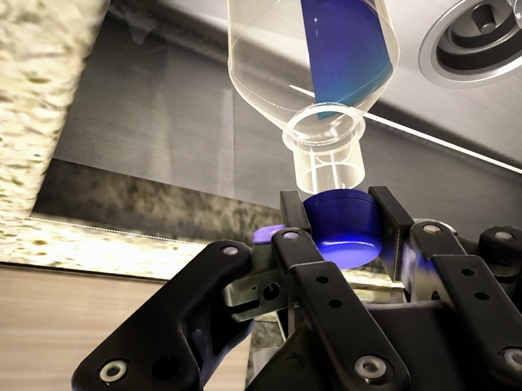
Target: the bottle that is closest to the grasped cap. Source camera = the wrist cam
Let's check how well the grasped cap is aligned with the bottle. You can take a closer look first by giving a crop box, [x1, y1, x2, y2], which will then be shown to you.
[220, 150, 400, 330]
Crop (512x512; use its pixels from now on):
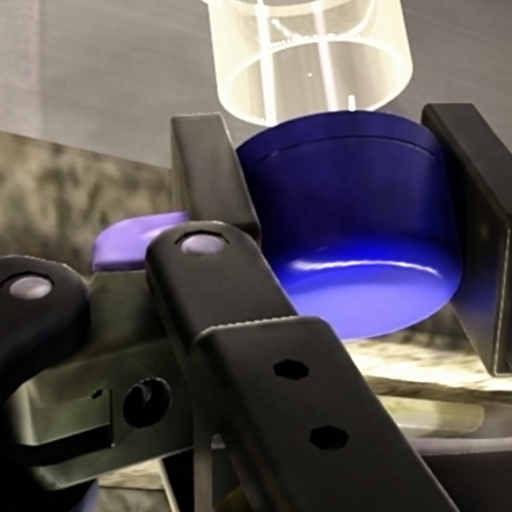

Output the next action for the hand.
Tilt the grasped cap's back end 6° to the far side, pivoting on its leading end. Shift the grasped cap 10.3 mm to the near side. Then guide it straight on.

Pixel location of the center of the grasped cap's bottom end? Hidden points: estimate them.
x=328, y=169

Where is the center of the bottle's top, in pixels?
x=314, y=83

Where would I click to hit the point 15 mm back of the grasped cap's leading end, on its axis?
x=345, y=269

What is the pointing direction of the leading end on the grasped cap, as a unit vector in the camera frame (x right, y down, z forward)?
[-0.05, -0.84, 0.54]

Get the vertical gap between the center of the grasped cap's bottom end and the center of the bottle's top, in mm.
7.9 mm

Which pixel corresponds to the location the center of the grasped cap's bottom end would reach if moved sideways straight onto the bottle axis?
x=322, y=137

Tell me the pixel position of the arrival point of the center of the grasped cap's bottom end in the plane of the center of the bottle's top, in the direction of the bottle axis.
x=320, y=117
